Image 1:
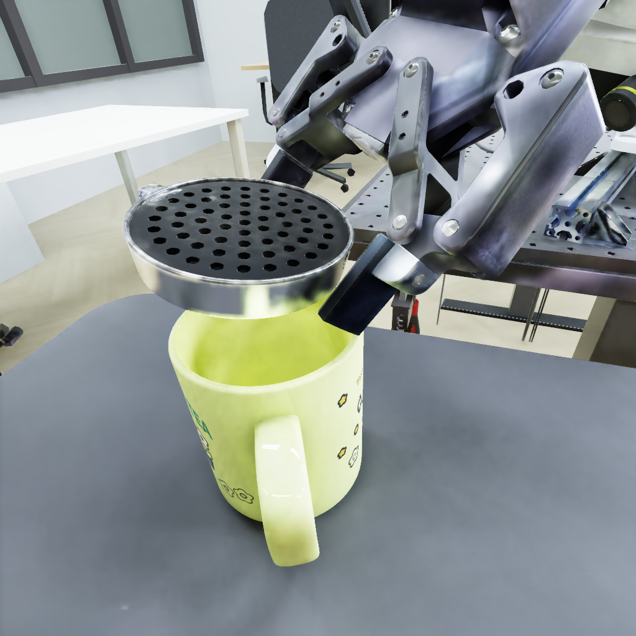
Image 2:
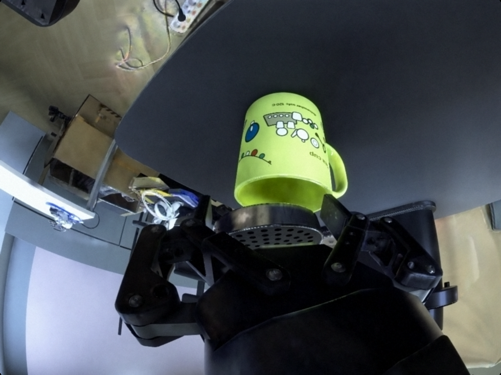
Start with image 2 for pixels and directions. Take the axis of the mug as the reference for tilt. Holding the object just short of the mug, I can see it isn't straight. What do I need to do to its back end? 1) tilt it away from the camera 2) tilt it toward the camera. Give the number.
1

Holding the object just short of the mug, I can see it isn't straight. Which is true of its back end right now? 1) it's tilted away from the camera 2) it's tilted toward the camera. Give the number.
2

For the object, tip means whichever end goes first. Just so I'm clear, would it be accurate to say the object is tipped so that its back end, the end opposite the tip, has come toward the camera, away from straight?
Yes

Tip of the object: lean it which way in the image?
Right

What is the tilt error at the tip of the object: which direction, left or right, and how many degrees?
Left, 9°

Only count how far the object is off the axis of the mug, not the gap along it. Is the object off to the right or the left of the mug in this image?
The left

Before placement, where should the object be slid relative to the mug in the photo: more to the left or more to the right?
It should be slid more to the right.
